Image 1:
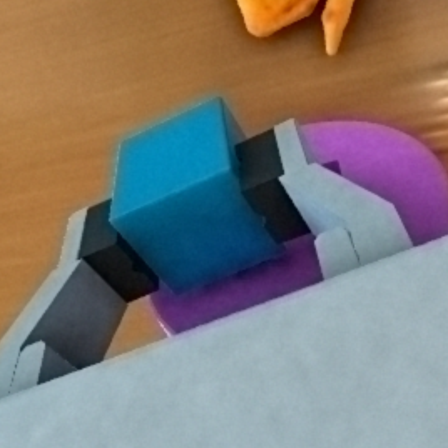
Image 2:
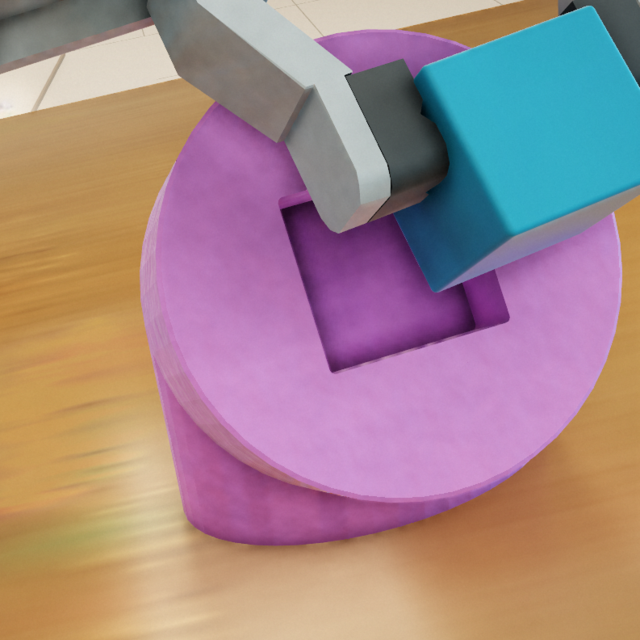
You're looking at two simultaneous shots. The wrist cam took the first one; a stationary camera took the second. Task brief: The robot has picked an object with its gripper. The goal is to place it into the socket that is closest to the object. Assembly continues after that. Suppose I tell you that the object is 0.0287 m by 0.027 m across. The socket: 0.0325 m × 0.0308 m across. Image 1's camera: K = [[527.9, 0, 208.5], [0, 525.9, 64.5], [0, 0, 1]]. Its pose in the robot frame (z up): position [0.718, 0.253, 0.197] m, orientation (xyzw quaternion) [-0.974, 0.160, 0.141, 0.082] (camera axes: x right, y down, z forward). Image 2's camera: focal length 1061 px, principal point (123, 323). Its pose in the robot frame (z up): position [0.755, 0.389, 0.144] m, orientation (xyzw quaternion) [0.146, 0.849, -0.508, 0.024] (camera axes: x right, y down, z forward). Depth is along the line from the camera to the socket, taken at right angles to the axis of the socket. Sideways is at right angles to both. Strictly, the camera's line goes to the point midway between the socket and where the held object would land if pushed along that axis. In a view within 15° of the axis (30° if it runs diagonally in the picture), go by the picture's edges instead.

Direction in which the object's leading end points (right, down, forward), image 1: [0.46, 0.76, 0.46]
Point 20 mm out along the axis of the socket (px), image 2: (439, 239)

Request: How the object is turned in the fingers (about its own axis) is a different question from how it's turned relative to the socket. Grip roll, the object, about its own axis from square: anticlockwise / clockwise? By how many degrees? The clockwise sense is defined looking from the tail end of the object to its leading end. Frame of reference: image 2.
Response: 1° anticlockwise
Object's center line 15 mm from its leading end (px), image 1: (197, 192)
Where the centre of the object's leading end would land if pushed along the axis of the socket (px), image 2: (458, 197)
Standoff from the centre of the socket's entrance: 5 mm

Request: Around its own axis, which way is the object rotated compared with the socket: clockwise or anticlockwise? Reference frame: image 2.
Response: Anticlockwise
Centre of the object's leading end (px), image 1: (225, 230)
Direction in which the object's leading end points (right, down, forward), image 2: [-0.09, 0.25, 0.96]

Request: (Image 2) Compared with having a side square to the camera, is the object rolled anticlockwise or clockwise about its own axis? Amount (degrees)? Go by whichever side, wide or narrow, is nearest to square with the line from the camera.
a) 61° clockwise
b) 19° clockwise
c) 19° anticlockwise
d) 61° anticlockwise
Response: b
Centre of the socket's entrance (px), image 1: (284, 212)

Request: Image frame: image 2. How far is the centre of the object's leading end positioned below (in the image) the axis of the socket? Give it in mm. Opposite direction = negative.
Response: -4
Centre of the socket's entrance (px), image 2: (394, 260)
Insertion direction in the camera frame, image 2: [-0.08, 0.10, 0.99]
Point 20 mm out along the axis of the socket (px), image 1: (255, 150)

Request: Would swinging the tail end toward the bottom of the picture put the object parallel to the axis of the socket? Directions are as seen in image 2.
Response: Yes

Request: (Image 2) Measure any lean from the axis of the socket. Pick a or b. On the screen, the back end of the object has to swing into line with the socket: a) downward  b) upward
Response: a
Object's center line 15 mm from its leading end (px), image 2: (510, 154)
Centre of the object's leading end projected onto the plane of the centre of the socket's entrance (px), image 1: (233, 245)

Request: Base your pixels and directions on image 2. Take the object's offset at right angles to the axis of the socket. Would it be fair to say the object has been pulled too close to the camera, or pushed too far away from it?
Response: pushed

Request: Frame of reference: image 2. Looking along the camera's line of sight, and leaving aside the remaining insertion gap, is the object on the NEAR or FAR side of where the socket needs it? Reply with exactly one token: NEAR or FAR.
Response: FAR
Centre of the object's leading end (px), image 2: (470, 191)

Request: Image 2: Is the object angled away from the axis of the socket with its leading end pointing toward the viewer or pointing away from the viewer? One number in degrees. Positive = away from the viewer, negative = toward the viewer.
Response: -5

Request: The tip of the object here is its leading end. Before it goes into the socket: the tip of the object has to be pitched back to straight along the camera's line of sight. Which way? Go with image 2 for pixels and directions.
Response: Away from the lens
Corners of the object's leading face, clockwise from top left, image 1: (174, 212), (269, 172), (288, 253), (175, 298)
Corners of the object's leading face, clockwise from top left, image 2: (358, 149), (506, 93), (582, 233), (432, 295)

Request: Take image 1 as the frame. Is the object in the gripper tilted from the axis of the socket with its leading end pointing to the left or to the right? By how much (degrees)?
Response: 6° right

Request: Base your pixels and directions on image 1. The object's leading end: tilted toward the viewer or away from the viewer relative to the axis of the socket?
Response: Away
